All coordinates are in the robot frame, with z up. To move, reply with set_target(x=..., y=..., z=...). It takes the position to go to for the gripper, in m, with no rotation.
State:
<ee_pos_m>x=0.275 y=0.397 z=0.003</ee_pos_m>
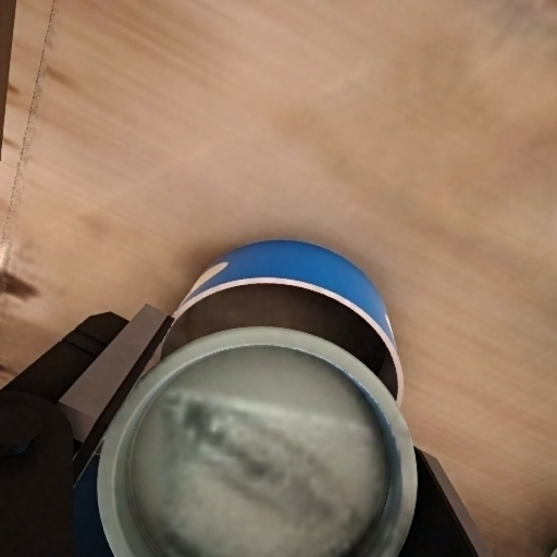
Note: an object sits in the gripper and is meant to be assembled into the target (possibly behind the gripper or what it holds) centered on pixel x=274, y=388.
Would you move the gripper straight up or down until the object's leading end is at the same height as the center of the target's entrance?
set_target(x=0.275, y=0.397, z=-0.012)
